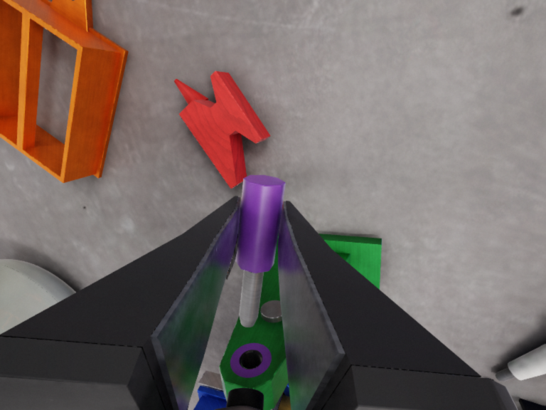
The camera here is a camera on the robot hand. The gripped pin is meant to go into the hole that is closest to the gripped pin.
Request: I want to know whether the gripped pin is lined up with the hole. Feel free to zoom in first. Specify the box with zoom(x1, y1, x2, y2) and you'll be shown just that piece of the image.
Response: zoom(170, 250, 310, 390)
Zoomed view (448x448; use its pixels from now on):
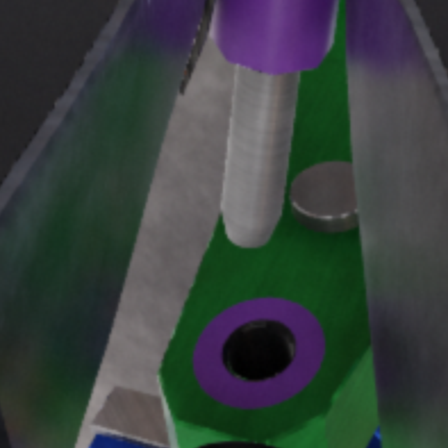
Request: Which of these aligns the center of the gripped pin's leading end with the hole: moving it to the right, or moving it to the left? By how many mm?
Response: left, 0.9 mm
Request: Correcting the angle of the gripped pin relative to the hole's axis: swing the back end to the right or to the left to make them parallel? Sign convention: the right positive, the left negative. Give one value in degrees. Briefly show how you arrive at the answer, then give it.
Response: Leading end at (248, 233)
30 mm back along its center line: (272, 36)
If it were straight, that would be at (218, 34)
The difference has a component of 52.4 px to the right
At about 8.2 px/mm, that's 52.4 / 8.2 = 6.4 mm
Its back end leans asin(6.4 / 30) = 12° that way, so its leading end points to the left
Answer: -12
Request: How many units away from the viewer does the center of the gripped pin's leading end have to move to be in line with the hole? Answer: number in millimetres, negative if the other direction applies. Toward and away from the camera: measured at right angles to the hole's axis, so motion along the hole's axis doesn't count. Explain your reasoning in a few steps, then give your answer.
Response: Leading end at (248, 233), hole at (259, 350)
Gap along the axis ≈ 17.0 mm
Pushed straight in, it lands at (263, 333)
Its miss has a component of 15.5 px away from the viewer
Scale that way ≈ 5.78 px/mm
Offset = 15.5 / 5.78 = 2.7 mm
Answer: -2.7
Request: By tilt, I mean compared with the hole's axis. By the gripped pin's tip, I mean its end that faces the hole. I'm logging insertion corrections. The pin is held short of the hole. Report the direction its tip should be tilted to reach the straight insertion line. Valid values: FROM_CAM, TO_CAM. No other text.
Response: TO_CAM
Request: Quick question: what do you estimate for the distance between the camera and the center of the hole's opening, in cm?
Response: 14.3 cm
